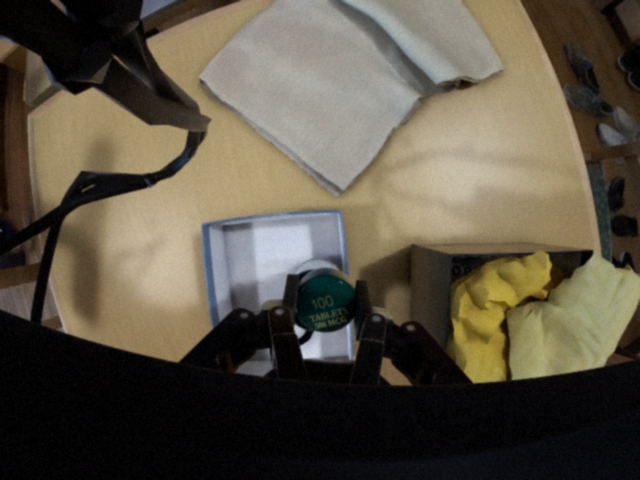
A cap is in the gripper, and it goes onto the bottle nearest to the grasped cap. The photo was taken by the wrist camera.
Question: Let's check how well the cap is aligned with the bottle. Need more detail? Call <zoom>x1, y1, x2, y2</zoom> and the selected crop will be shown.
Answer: <zoom>240, 220, 400, 380</zoom>
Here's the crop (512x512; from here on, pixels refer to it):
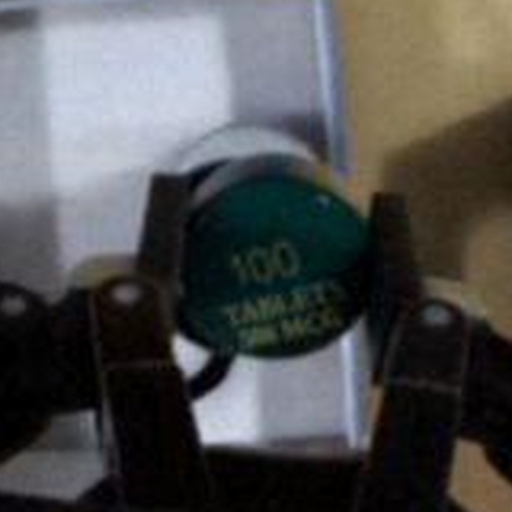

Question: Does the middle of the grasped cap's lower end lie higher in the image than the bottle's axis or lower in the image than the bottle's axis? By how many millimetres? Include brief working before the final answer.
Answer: Leading end at (274, 240), bottle at (236, 288)
Gap along the axis ≈ 9.2 mm
Pushed straight on, it lands at (275, 230)
Its miss has a component of 58.0 px toward the top of the picture
Scale that way ≈ 4.39 px/mm
Offset = 58.0 / 4.39 = 13.2 mm
Answer: higher, 13.2 mm

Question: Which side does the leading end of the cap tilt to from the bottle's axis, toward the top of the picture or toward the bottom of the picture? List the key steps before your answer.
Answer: Leading end at (274, 240)
10 mm back along its center line: (274, 259)
If it were straight, that would be at (274, 251)
The difference has a component of 8.4 px toward the bottom of the picture
At about 4.82 px/mm, that's 8.4 / 4.82 = 1.7 mm
Its tail end leans asin(1.7 / 10) = 10° that way, so its leading end points toward the top of the picture
Answer: up

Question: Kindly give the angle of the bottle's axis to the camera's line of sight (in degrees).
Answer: 16°

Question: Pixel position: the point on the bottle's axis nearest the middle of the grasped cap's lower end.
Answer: (234, 299)

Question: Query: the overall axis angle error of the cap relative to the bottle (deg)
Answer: 10°
